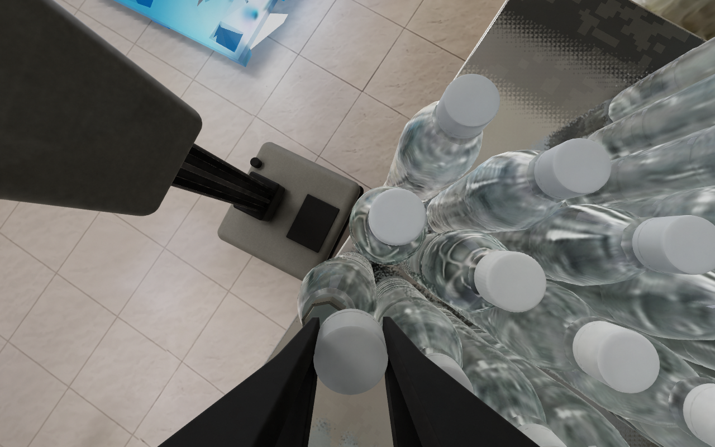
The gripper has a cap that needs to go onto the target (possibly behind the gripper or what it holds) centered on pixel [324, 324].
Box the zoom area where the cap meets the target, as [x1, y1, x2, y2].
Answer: [290, 270, 460, 440]
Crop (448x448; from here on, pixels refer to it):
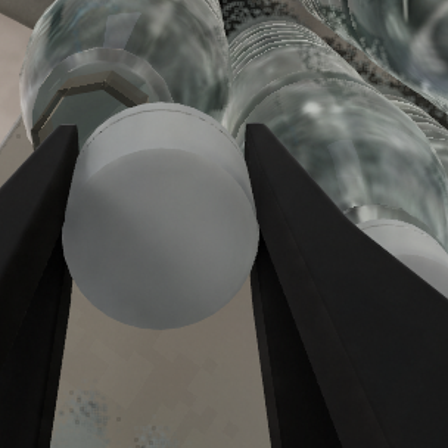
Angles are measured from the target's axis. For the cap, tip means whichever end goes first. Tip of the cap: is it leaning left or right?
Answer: Left.
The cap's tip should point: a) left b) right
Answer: b
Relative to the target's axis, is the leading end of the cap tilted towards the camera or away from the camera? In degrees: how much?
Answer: towards, 9 deg
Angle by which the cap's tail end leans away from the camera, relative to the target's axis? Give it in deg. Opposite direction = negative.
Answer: 9
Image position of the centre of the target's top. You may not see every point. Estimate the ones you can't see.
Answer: [91, 144]
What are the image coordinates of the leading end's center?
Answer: [160, 185]
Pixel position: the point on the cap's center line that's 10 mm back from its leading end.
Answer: [160, 223]
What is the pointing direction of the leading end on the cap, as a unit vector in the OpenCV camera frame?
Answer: [-0.03, -0.10, 0.99]
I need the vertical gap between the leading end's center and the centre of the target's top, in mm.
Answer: 15.4 mm
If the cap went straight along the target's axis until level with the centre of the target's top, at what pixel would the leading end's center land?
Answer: [165, 153]
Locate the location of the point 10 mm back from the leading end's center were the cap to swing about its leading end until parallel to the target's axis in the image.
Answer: [156, 211]
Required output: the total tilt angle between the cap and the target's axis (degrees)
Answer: 11 deg
